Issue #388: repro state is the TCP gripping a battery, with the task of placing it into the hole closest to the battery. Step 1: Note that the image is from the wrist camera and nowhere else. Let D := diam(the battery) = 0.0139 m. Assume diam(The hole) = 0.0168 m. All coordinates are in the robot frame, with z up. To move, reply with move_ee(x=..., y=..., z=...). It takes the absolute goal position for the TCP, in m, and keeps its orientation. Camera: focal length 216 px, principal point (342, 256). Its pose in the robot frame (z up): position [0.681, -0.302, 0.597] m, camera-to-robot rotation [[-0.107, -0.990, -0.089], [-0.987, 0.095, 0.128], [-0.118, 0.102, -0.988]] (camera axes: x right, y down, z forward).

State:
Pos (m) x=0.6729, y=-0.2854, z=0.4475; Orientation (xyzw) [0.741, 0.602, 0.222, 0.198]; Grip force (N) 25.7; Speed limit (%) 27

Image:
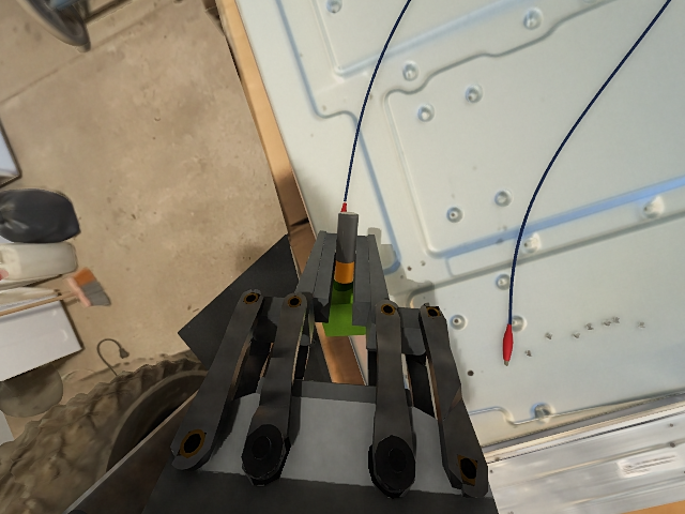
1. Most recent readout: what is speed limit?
27%
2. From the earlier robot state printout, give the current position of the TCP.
x=0.6729, y=-0.2854, z=0.4475
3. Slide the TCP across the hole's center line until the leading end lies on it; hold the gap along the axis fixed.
move_ee(x=0.6731, y=-0.2850, z=0.4472)
